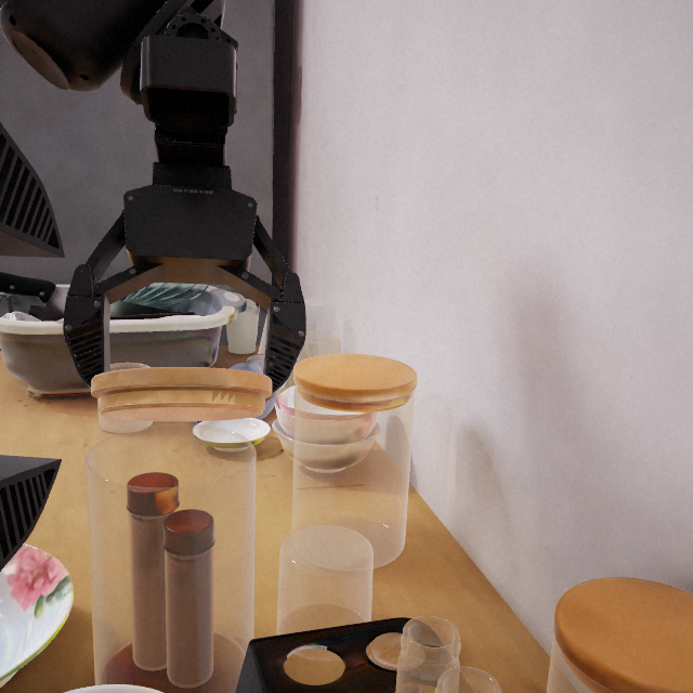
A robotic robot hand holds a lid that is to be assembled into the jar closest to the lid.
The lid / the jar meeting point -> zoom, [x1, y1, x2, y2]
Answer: [0, 270, 380, 650]
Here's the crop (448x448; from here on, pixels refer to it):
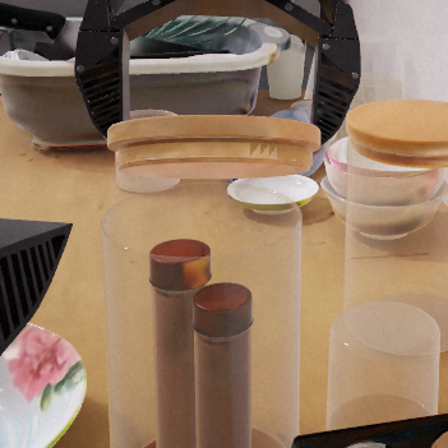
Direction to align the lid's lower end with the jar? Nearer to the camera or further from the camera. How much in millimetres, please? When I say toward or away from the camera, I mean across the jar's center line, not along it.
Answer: Further, 10 mm
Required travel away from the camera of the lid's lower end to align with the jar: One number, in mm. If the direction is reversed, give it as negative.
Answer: 10
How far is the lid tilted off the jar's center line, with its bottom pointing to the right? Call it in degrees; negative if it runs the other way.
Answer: -1.8
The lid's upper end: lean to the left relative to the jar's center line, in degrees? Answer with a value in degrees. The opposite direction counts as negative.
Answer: -1.8
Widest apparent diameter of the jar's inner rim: 196 px
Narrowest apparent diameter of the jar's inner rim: 74 px
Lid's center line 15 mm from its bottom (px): (216, 140)
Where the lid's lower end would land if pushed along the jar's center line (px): (216, 223)
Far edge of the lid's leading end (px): (214, 179)
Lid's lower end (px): (216, 171)
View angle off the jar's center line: 67.5°
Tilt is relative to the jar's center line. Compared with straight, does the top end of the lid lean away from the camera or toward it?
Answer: away
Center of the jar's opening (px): (203, 216)
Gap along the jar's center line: 27 mm
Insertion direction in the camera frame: [-0.04, 0.97, 0.25]
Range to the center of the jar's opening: 46.0 cm
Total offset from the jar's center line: 12 mm
